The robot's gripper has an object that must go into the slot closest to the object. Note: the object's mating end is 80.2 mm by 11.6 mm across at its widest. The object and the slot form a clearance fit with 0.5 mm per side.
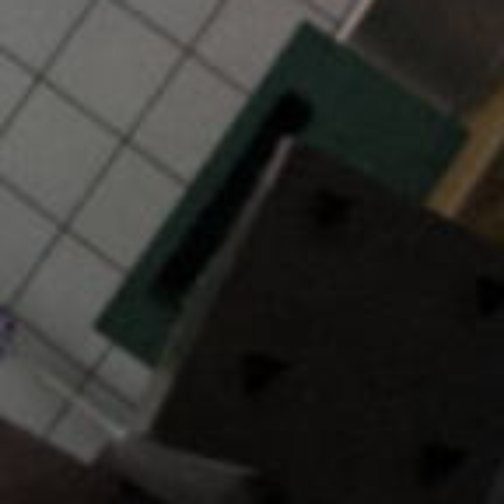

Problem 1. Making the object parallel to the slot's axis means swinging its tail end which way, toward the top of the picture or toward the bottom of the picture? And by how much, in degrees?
Hard to tell from this view: somewhere between 30.0° up and 3.0° down. I'd look again from closer, or from another side.
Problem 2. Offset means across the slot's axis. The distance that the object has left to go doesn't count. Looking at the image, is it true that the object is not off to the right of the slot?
No
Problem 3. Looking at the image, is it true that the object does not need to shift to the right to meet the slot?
Yes
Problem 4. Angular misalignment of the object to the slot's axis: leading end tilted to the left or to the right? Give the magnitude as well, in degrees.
Can't tell exactly from this view: somewhere between 12.0° left and 20.0° right. A closer look or another angle would help.
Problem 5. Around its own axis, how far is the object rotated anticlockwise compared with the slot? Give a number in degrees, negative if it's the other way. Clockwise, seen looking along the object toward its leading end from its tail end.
6.1
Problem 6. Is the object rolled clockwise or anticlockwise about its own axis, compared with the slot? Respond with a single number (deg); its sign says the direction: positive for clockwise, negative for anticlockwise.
-6.1
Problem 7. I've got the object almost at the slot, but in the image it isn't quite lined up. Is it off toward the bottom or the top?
bottom
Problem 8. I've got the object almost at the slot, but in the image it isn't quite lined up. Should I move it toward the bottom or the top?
top
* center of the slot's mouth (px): [230, 203]
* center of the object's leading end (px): [239, 254]
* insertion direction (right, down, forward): [0.08, 0.05, 1.00]
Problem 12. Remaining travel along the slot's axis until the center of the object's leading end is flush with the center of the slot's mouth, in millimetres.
Hard to tell from nearly end-on: probably 6 to 39 mm. A side view would help.
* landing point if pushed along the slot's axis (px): [243, 239]
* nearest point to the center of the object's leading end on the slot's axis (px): [224, 213]
